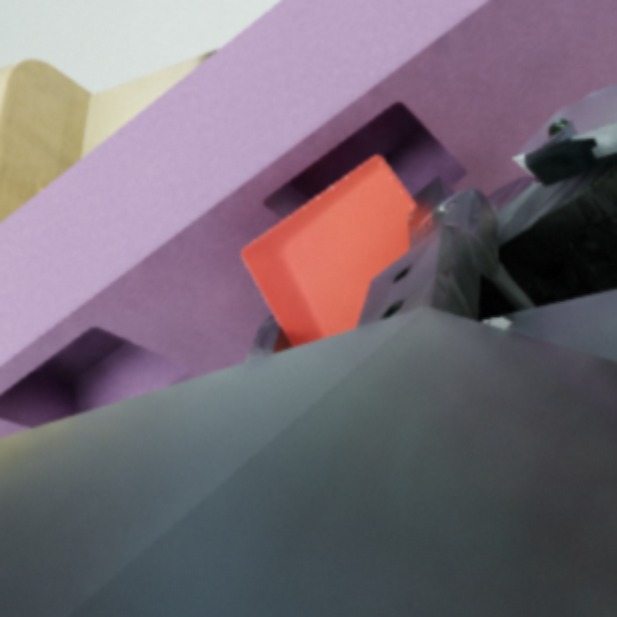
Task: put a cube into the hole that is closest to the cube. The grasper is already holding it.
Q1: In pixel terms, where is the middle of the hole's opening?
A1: (369, 187)
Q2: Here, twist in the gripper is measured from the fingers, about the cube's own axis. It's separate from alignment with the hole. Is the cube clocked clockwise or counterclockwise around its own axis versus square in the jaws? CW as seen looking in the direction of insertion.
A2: clockwise
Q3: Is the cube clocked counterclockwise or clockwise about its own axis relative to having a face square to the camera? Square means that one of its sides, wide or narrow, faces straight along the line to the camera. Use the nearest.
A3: counterclockwise
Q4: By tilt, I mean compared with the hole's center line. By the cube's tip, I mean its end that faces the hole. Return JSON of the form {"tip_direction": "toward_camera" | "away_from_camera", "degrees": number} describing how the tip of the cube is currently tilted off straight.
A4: {"tip_direction": "toward_camera", "degrees": 4}
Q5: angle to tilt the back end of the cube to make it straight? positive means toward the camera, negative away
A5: +4°
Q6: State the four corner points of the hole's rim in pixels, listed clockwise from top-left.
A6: (259, 202), (399, 99), (469, 173), (343, 262)
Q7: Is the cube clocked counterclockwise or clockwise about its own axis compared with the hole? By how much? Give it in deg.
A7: clockwise, 8°
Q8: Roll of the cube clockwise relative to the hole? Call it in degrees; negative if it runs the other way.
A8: 8
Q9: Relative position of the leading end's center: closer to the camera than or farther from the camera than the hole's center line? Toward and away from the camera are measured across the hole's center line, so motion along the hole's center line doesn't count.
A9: closer
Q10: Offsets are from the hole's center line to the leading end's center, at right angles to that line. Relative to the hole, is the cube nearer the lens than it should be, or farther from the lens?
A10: Nearer
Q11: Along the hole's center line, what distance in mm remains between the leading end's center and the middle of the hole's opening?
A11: 9.0 mm
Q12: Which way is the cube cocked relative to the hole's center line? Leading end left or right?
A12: left
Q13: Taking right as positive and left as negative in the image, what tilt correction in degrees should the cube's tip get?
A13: 6°
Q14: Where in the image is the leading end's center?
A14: (336, 232)
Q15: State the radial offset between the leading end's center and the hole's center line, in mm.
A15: 10.3 mm
